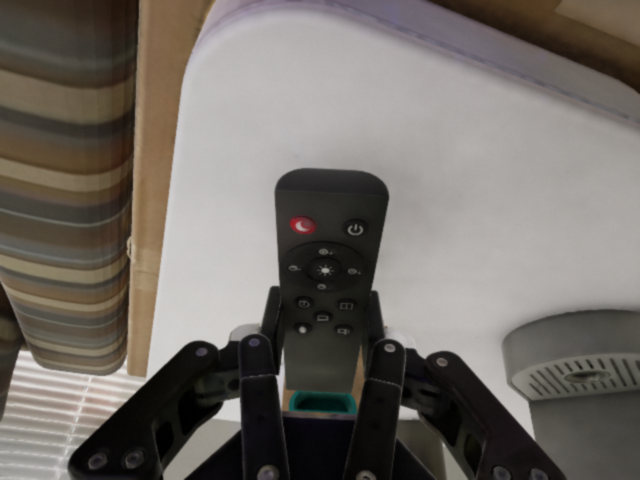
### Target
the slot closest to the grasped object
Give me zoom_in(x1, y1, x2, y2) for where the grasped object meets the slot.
zoom_in(190, 200, 450, 460)
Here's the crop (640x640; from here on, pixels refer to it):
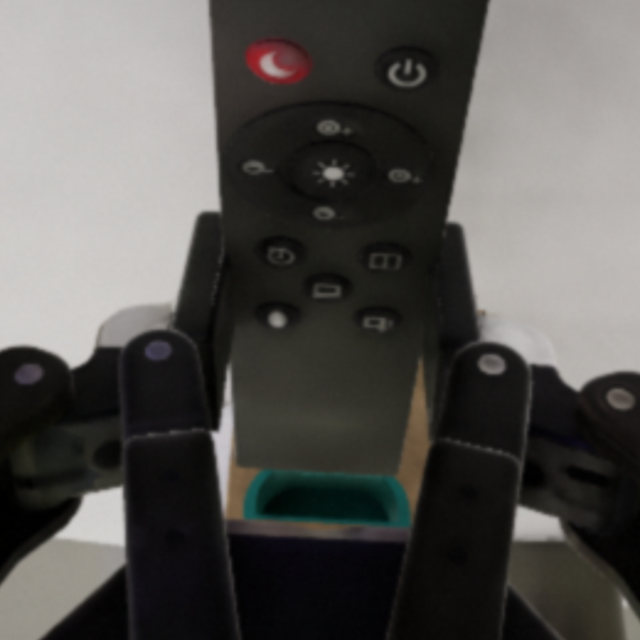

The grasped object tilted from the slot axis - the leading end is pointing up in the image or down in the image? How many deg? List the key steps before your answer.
Leading end at (318, 445)
50 mm back along its center line: (325, 335)
If it were straight, that would be at (321, 372)
The difference has a component of 38.8 px up in the image
At about 4.79 px/mm, that's 38.8 / 4.79 = 8.1 mm
Its tail end leans asin(8.1 / 50) = 9° that way, so its leading end points down in the image
Answer: 9° down

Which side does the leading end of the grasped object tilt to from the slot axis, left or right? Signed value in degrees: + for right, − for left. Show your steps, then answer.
Leading end at (318, 445)
50 mm back along its center line: (325, 335)
If it were straight, that would be at (321, 372)
The difference has a component of 3.6 px right
At about 4.98 px/mm, that's 3.6 / 4.98 = 0.7 mm
Its tail end leans asin(0.7 / 50) = 1° that way, so its leading end points left
Answer: -1
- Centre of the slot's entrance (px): (327, 490)
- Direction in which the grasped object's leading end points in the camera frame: [-0.03, 0.68, 0.73]

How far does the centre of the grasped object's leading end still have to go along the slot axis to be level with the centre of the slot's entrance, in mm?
Unclear from nearly end-on: roughly 41 to 74 mm. A look from the side would settle it.
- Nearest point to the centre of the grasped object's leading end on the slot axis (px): (331, 440)
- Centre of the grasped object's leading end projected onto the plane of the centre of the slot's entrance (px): (315, 496)
